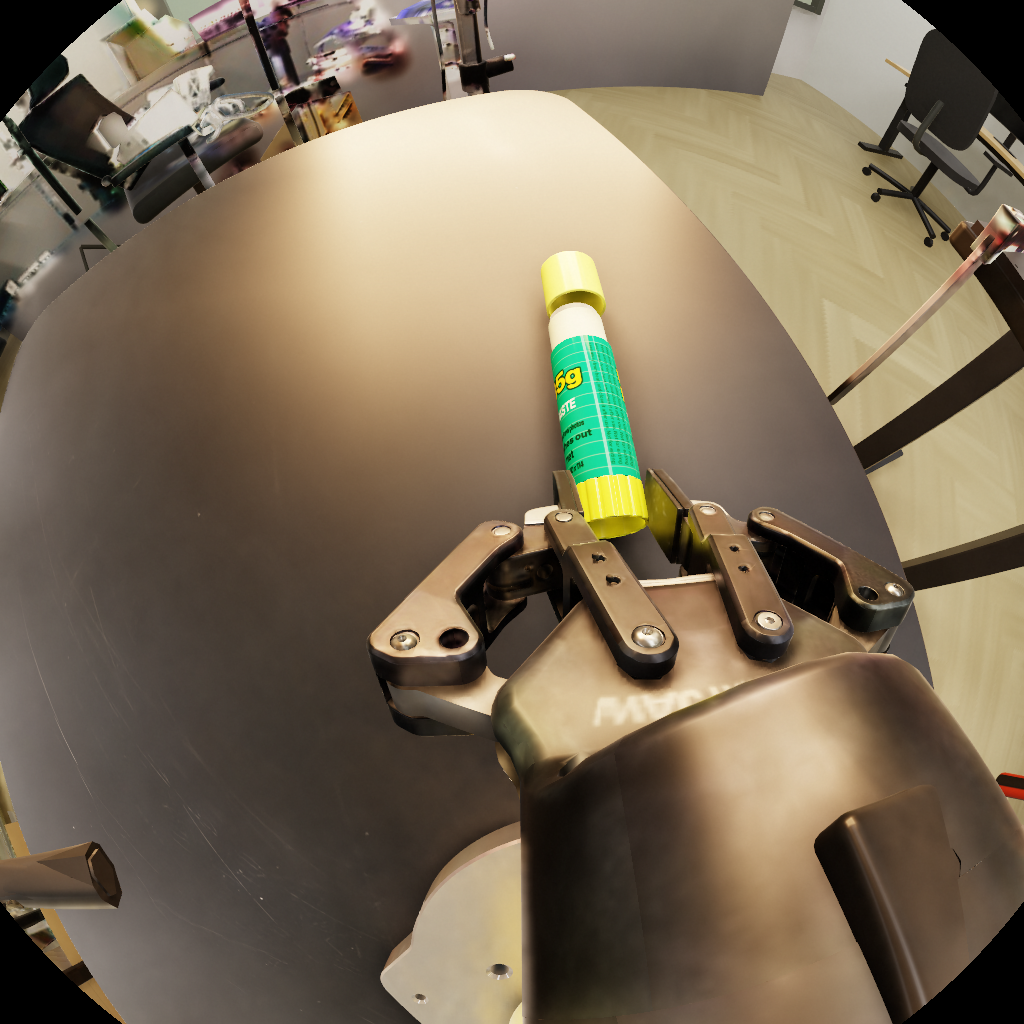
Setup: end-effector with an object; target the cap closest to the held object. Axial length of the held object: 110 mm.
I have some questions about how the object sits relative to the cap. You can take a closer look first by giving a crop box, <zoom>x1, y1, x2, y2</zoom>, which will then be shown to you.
<zoom>410, 260, 710, 560</zoom>
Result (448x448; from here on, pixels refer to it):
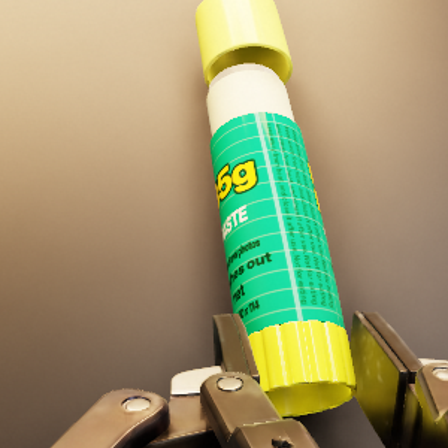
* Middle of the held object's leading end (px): (244, 88)
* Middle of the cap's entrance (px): (248, 73)
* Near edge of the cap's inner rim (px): (243, 46)
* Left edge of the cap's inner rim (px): (208, 81)
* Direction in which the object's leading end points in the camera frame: [-0.07, -0.94, 0.34]
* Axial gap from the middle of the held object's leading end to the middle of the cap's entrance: 4 mm
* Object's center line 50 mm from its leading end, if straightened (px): (268, 214)
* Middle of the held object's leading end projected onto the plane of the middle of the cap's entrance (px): (242, 80)

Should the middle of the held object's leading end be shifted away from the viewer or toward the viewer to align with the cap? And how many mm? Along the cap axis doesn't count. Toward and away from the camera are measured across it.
Toward, 3 mm

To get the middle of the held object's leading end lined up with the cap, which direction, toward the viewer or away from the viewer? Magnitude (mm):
Toward, 3 mm

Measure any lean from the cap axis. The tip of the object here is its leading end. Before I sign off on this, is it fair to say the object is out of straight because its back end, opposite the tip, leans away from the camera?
No

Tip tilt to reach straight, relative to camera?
4° toward the camera.

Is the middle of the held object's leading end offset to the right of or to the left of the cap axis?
Left

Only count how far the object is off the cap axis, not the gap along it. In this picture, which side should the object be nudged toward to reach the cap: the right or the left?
It should be nudged toward the right.
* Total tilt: 4°
